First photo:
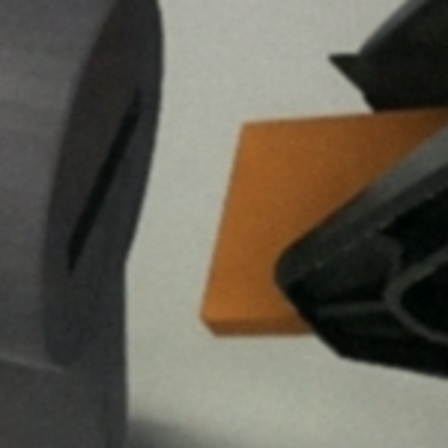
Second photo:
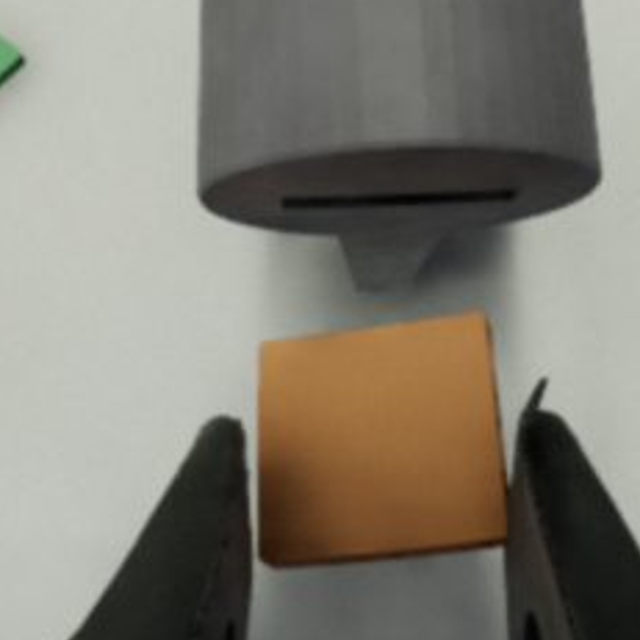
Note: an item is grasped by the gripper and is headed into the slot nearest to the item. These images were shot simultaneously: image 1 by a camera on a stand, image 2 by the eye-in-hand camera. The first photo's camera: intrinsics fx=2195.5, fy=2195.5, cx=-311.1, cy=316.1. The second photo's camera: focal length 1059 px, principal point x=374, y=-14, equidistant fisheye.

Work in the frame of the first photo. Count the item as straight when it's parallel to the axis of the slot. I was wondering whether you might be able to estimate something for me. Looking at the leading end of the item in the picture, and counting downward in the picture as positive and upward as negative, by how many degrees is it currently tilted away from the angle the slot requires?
+13.0°
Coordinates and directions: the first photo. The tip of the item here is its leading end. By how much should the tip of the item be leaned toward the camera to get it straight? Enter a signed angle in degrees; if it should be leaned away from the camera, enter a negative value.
15.5°
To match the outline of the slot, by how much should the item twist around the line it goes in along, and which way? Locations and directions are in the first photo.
Clockwise, 14.3°.
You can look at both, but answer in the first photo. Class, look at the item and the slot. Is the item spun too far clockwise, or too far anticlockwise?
anticlockwise
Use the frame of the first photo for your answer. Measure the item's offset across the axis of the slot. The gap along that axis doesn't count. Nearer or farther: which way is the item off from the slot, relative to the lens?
Nearer
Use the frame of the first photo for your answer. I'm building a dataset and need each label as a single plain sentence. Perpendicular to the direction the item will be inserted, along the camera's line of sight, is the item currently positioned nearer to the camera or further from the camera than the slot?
It is positioned nearer to the camera.
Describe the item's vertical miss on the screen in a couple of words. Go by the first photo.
Too far down
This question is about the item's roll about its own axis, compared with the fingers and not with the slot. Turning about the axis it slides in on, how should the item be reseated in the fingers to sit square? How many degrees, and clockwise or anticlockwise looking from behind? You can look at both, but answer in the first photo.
14.5 degrees clockwise
